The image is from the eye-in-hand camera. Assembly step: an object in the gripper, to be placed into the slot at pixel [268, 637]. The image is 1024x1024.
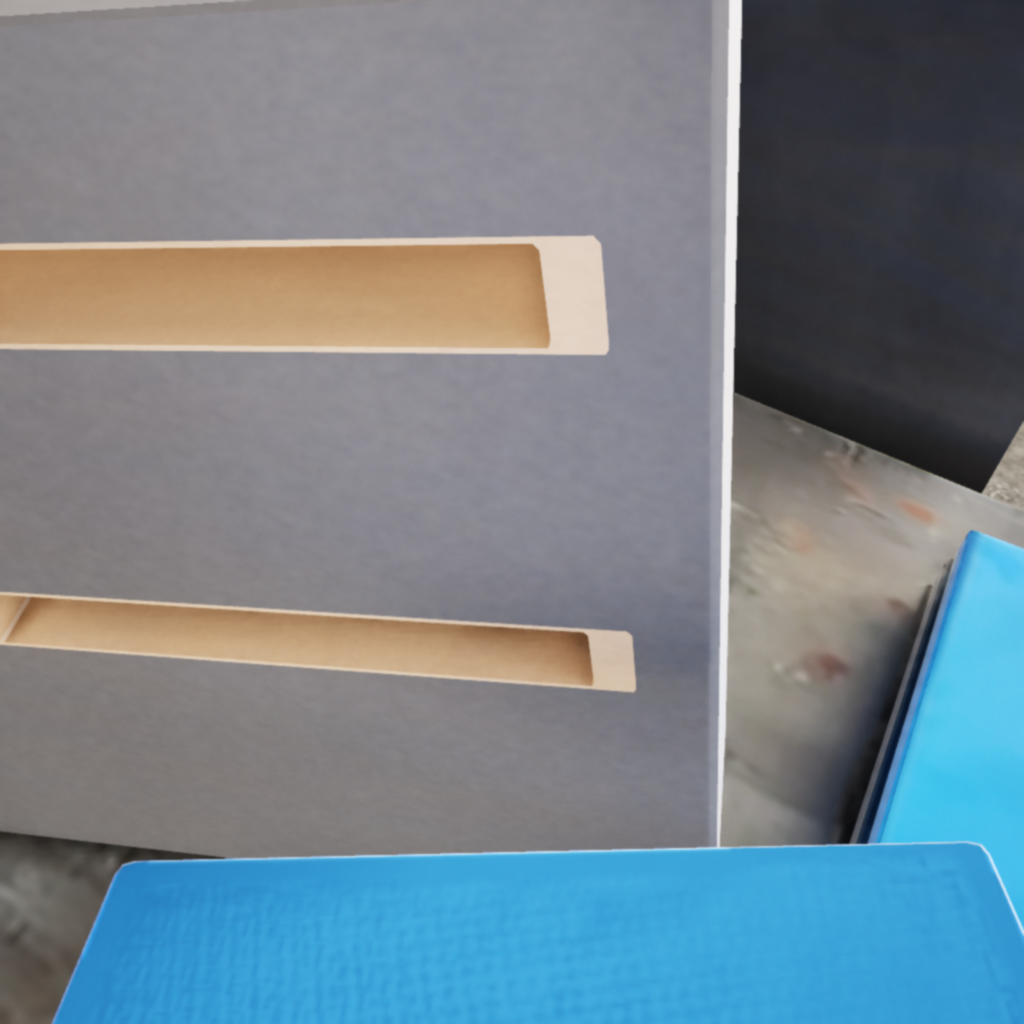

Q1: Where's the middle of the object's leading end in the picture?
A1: [551, 871]
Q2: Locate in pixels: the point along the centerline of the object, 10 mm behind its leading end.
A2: [551, 986]
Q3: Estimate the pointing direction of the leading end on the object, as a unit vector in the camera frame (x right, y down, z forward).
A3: [0.03, -0.56, 0.83]
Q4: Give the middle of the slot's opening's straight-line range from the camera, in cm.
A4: 12.1 cm
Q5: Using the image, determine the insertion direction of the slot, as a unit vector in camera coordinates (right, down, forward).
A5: [0.18, -0.72, 0.67]
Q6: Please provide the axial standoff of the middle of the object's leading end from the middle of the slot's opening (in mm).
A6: 25.8
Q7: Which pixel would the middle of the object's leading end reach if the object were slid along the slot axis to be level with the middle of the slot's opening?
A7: [592, 619]
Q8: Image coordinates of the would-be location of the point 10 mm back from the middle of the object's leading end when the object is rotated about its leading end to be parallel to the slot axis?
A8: [531, 998]
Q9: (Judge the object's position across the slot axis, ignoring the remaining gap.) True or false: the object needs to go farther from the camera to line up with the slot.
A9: True
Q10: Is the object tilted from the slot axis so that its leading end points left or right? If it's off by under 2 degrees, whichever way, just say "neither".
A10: Left
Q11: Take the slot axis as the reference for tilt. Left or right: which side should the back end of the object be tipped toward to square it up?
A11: Left
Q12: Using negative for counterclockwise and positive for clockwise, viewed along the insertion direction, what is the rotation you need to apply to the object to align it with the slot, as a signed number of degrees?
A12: -3°
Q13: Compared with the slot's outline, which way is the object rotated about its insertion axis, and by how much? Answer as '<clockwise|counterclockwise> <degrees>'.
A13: clockwise 3
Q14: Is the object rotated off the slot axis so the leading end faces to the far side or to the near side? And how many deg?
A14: 15 degrees to the far side
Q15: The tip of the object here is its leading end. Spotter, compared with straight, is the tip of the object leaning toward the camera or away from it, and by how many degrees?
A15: Away from the camera, 15°
